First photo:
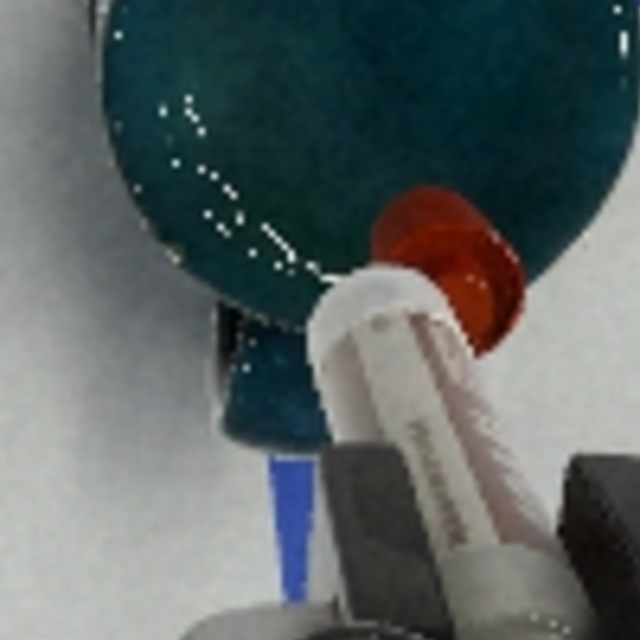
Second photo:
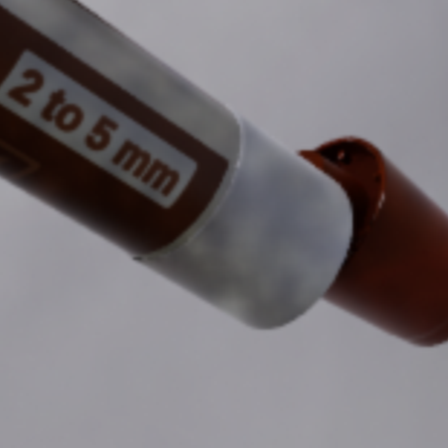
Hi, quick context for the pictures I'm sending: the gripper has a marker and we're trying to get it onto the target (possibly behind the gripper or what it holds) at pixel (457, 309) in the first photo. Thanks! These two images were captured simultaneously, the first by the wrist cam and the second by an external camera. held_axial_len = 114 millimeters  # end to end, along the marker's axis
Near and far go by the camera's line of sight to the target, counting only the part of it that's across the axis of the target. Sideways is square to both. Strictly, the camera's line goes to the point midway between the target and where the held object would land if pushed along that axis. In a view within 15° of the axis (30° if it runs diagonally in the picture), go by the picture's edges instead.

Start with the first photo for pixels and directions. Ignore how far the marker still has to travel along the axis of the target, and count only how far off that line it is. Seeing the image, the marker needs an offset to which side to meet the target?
The right
